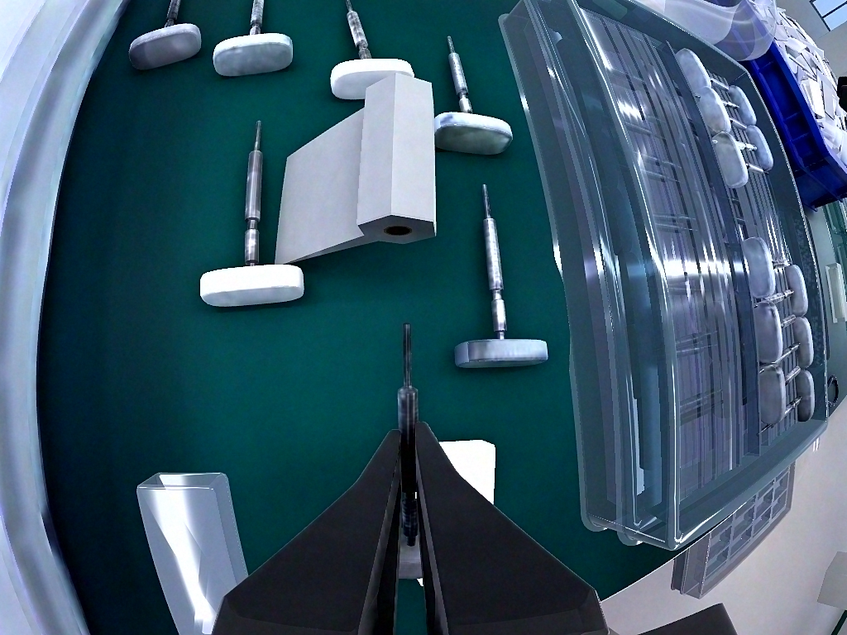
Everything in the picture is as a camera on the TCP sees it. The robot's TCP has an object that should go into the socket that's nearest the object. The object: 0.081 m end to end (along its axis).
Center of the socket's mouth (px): (397, 230)
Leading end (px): (406, 322)
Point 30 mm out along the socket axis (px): (397, 339)
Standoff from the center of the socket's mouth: 25.2 mm
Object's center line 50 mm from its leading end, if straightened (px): (408, 503)
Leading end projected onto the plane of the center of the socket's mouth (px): (407, 234)
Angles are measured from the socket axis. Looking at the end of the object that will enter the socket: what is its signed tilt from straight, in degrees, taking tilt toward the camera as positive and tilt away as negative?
13.3°
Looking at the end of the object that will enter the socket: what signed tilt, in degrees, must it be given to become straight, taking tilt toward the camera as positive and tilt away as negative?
-13.3°
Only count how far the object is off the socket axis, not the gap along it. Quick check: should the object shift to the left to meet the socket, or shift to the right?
It should shift to the left.
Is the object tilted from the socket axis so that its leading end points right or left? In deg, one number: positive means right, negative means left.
-0.9
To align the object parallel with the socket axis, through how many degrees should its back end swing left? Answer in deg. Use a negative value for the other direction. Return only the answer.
0.9
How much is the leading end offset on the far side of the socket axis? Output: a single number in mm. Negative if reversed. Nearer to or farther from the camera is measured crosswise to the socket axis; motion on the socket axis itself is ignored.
2.8
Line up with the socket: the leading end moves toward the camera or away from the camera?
Toward
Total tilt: 13.3 deg
